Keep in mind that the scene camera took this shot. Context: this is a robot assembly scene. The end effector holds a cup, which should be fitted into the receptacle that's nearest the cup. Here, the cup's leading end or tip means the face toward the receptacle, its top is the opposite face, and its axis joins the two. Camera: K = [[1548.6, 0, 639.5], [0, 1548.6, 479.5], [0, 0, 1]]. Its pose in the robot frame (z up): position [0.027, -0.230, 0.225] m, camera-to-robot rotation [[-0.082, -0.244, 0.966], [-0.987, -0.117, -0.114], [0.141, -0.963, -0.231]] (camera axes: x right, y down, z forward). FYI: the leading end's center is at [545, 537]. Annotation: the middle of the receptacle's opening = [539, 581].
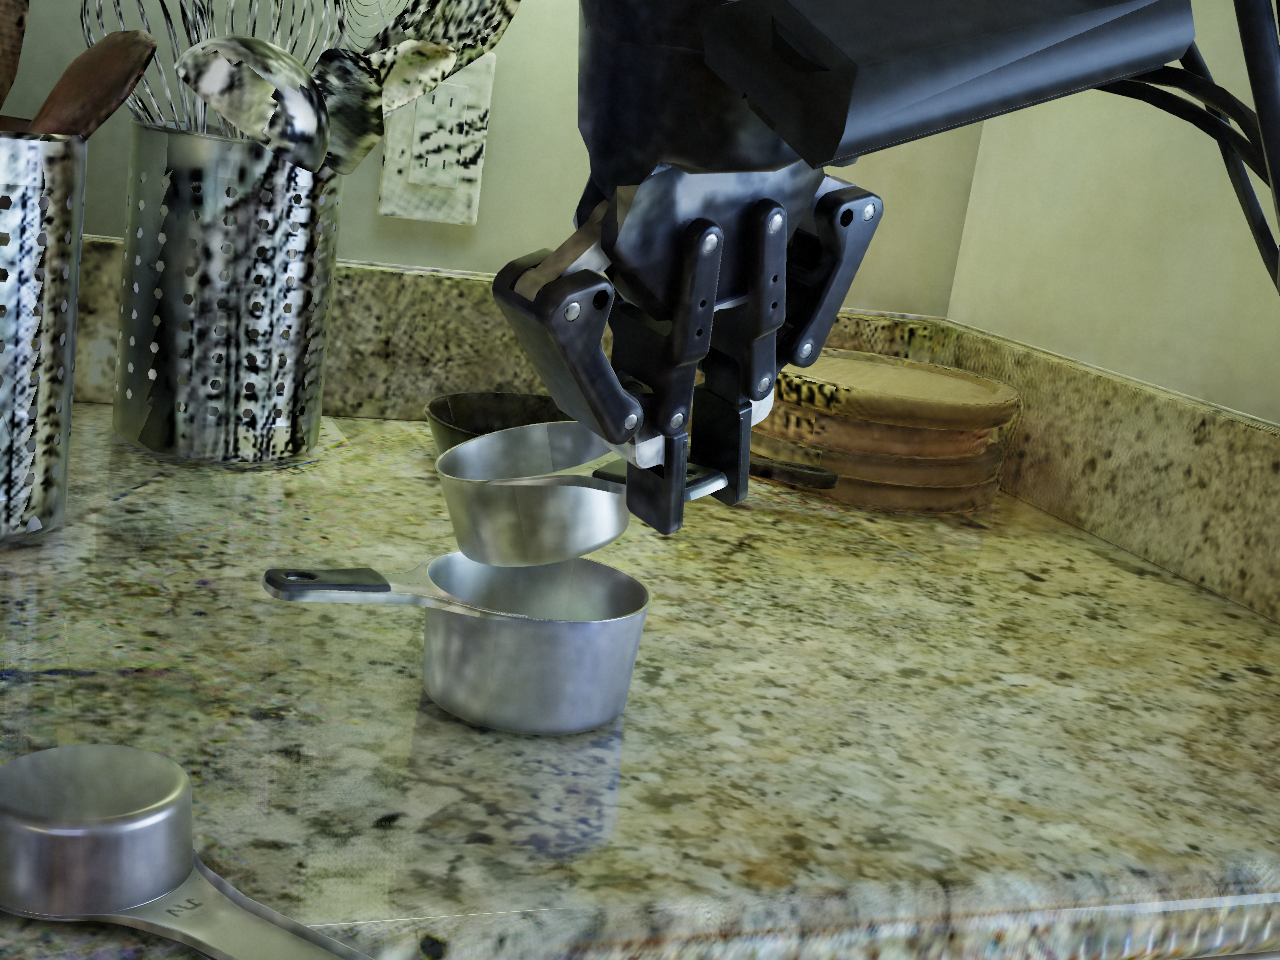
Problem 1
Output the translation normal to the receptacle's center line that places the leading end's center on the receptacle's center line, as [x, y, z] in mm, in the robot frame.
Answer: [1.2, -0.1, 0.0]

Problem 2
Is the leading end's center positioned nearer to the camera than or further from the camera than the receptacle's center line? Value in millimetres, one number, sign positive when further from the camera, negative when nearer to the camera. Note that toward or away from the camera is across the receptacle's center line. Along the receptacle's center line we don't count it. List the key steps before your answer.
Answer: Leading end at [545, 537], receptacle at [539, 581]
Gap along the axis ≈ 18.2 mm
Pushed straight in, it lands at [538, 582]
Its miss has a component of 1.0 px nearer to the camera
Scale that way ≈ 0.8 px/mm
Offset = 1.0 / 0.8 = 1.2 mm
Final answer: -1.2

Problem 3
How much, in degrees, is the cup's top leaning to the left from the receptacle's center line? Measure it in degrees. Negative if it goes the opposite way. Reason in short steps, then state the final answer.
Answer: Leading end at [545, 537]
30 mm back along its center line: [532, 461]
If it were straight, that would be at [555, 459]
The difference has a component of 22.4 px to the left
At about 2.7 px/mm, that's 22.4 / 2.7 = 8.3 mm
Its top leans asin(8.3 / 30) = 16° that way, so its leading end points to the right
Final answer: 16

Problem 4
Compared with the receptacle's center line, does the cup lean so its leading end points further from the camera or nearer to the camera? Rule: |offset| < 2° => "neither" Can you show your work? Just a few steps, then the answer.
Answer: If it were straight, the cup would be seen about 74° from end-on
It's seen about 71° from end-on
Its top leans 74 - 71 = 3° nearer to the camera, so its leading end points further from the camera
Final answer: further

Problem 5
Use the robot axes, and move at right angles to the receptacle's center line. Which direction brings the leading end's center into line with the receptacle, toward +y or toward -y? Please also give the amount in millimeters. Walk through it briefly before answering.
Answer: Move to the right ≈ 0.0 mm, along [-0.06, -1.00, 0.00]
Move further from the camera ≈ 1.2 mm, along [1.00, -0.06, 0.00]
y: 0.0 × -1.0 + 1.2 × -0.06 = -0.1 mm
Final answer: 0.1 mm -y

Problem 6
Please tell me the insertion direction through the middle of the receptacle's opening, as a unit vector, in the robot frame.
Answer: [0.00, 0.00, -1.00]
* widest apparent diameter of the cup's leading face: 170 px
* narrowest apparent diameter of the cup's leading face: 55 px
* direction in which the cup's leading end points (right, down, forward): [0.14, 0.95, 0.30]
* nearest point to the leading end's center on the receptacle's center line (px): [545, 536]
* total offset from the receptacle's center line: 1.2 mm
